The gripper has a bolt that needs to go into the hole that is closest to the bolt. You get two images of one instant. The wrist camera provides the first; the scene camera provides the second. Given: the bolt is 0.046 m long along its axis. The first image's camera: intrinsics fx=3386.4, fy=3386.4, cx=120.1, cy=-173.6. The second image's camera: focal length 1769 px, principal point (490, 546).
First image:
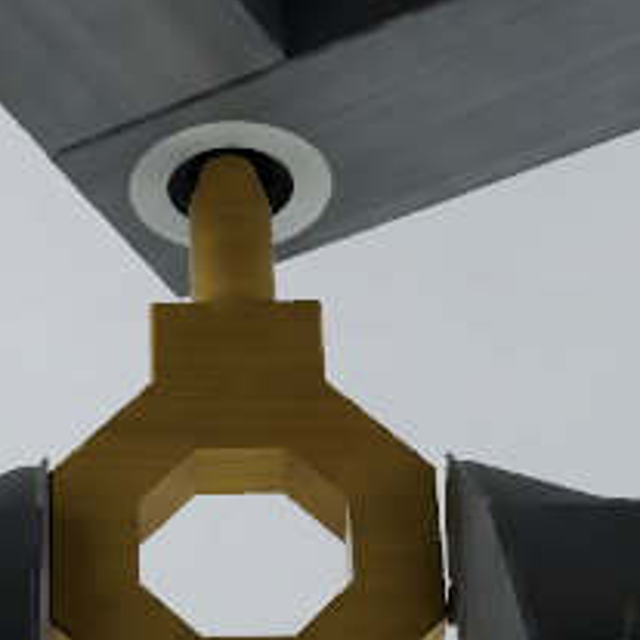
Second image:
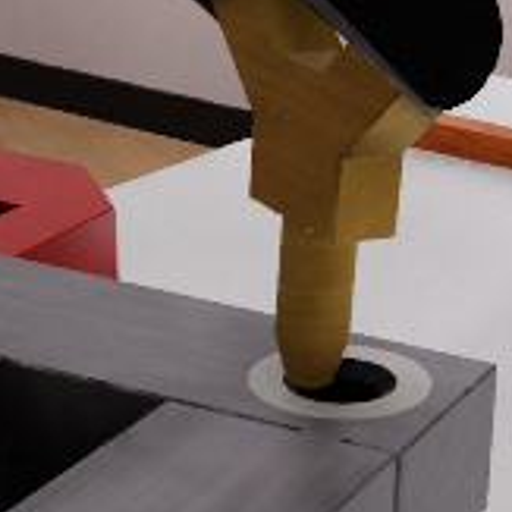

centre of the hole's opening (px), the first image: (230, 187)
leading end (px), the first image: (228, 167)
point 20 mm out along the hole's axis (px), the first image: (242, 410)
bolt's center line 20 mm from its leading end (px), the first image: (237, 402)
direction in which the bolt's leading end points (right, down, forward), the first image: [-0.01, -0.75, 0.67]
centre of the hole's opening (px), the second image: (340, 380)
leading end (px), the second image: (308, 380)
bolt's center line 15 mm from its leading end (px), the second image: (322, 199)
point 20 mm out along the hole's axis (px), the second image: (346, 139)
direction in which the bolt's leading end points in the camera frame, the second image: [-0.12, 0.88, 0.45]
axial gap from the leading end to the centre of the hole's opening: 0.8 mm
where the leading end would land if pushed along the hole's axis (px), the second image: (308, 389)
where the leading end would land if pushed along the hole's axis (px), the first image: (227, 159)
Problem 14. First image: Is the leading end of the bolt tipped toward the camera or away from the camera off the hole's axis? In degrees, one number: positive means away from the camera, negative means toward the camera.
-4
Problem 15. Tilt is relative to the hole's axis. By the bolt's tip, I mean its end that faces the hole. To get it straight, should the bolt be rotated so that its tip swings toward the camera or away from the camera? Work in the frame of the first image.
Away from the camera
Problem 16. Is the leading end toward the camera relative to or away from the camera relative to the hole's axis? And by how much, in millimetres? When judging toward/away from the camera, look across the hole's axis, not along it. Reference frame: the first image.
toward, 3.3 mm
